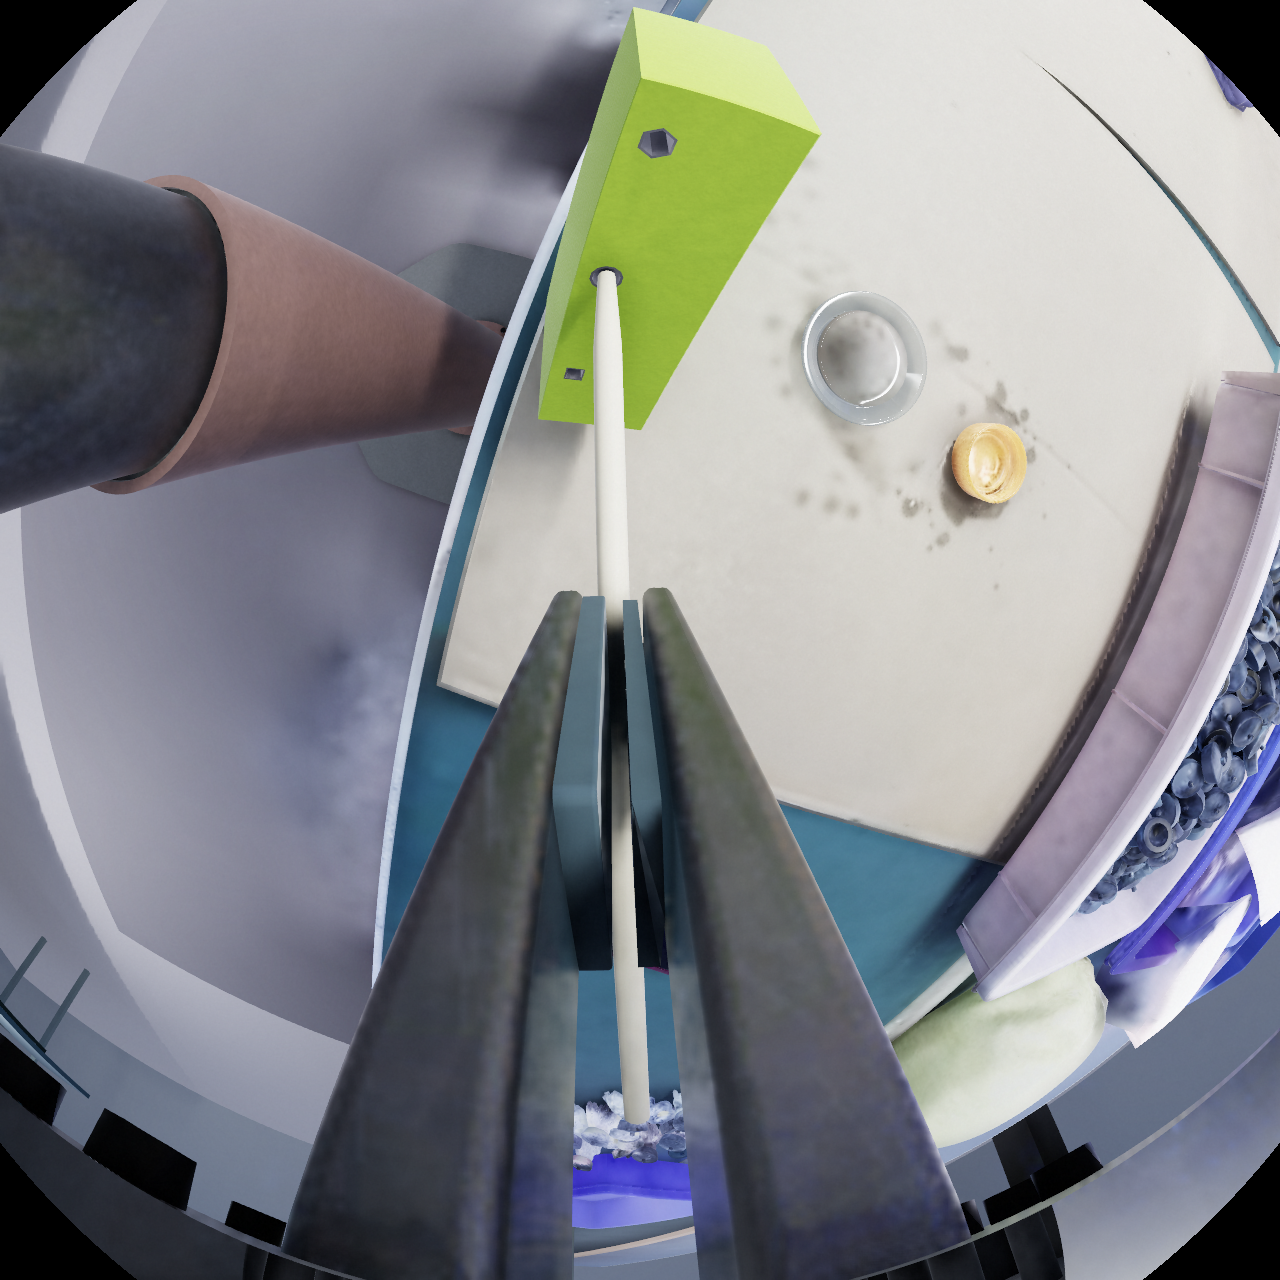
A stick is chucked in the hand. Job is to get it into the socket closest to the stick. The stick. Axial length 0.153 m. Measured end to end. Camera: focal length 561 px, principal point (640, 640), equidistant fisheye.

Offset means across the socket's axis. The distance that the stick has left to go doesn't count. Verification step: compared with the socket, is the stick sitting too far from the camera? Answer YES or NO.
NO
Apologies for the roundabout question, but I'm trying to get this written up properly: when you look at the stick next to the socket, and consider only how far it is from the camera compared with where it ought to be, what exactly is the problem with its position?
It's too close to the camera
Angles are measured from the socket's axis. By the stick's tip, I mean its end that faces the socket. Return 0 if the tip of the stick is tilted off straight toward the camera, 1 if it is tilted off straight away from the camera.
0
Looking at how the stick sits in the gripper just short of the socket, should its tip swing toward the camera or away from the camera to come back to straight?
Its tip should swing 5.0° away from the camera.
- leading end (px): (606, 274)
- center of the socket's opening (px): (606, 278)
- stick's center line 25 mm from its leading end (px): (608, 379)
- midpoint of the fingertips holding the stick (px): (615, 665)
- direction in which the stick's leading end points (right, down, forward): [-0.04, -0.99, 0.11]
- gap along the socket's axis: 3.5 mm
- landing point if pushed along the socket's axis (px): (606, 263)
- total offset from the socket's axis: 4.1 mm
